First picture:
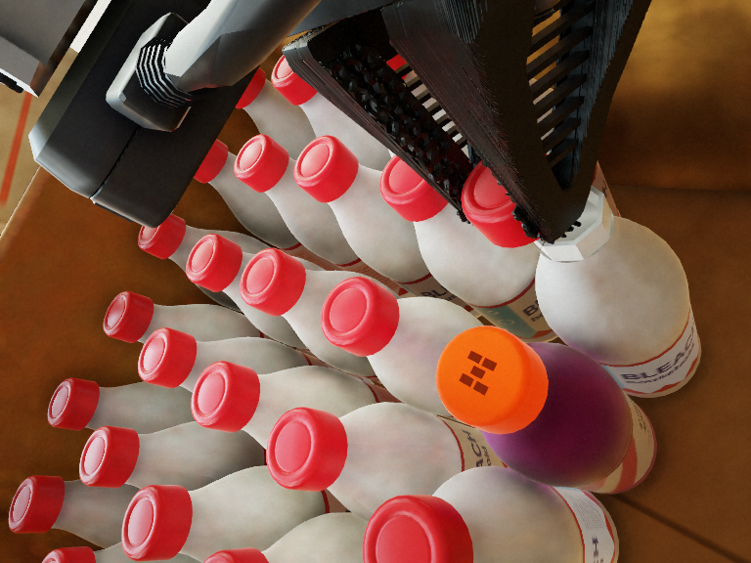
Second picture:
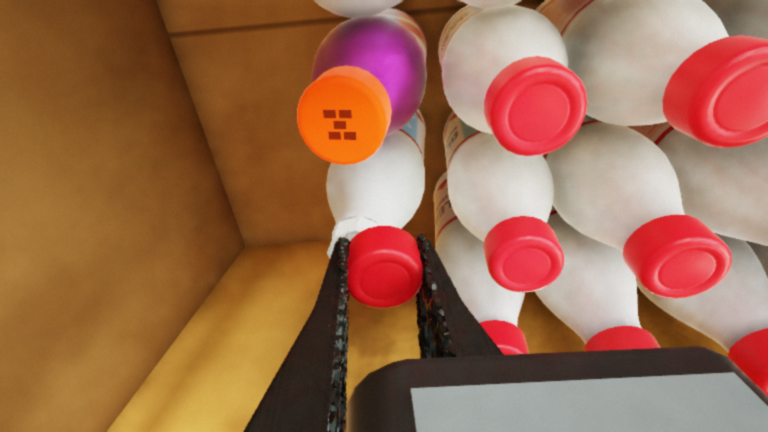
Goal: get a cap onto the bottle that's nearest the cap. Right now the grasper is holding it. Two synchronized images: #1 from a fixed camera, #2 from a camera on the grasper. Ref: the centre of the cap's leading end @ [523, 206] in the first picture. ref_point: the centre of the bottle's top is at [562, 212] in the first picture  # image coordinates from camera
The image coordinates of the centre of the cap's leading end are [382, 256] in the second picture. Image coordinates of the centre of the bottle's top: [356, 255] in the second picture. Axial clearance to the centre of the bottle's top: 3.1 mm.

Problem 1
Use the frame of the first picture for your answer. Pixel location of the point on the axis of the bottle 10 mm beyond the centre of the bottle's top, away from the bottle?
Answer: [552, 195]
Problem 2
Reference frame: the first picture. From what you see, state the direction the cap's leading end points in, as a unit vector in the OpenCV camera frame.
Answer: [0.66, 0.43, 0.61]
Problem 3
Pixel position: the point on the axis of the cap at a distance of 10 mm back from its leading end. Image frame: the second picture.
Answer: [384, 273]
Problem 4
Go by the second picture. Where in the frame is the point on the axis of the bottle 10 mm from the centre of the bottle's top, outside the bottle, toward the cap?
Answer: [351, 271]
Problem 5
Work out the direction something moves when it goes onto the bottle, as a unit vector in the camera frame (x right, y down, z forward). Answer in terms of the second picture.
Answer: [0.10, -0.52, 0.85]
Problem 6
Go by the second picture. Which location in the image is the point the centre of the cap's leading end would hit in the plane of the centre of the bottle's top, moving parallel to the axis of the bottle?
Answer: [383, 251]
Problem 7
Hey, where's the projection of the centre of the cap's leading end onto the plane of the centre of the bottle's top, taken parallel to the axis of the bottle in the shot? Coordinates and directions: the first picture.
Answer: [526, 211]
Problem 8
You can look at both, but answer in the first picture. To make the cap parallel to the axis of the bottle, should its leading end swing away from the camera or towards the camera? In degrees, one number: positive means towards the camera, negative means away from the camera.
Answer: -8
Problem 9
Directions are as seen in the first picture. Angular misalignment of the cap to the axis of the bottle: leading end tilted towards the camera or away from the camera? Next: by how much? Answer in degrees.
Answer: towards, 8 degrees
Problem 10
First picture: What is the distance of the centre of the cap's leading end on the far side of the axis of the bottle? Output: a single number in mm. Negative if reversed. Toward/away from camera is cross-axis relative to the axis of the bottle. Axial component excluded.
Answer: 7
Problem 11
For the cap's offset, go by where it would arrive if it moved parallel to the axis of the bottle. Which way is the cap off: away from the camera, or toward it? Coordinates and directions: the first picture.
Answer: away
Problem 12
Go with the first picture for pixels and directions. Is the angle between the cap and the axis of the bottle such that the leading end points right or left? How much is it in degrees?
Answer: right, 5 degrees
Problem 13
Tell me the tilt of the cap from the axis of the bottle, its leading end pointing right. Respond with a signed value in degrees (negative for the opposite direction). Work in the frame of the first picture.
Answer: 5
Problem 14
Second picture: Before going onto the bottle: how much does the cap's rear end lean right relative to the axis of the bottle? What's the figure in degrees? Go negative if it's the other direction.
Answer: 10
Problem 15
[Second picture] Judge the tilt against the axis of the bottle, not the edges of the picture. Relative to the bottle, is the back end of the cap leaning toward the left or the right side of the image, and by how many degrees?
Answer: Toward the right side, 10 degrees
